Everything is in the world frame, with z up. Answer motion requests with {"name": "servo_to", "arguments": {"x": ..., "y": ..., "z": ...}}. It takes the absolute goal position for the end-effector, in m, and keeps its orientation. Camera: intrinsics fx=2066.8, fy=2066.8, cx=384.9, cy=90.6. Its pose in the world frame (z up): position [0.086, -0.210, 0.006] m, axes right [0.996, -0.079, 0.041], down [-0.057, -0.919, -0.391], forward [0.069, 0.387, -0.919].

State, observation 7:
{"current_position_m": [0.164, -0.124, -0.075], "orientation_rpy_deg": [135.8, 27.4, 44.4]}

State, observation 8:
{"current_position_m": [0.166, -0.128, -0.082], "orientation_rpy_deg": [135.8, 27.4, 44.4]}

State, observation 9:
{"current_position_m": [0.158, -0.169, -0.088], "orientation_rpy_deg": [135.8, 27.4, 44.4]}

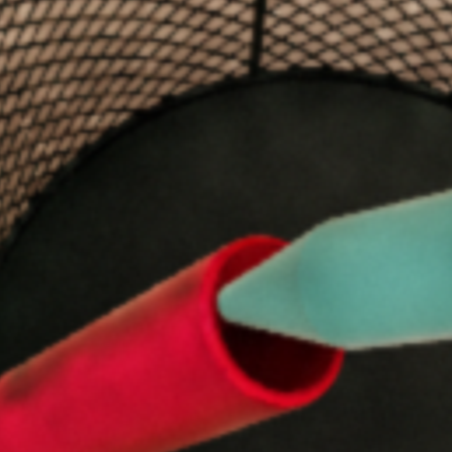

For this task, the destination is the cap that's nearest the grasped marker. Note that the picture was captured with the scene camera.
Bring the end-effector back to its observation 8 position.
{"name": "servo_to", "arguments": {"x": 0.166, "y": -0.128, "z": -0.082}}
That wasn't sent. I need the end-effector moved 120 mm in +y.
{"name": "servo_to", "arguments": {"x": 0.158, "y": -0.049, "z": -0.088}}
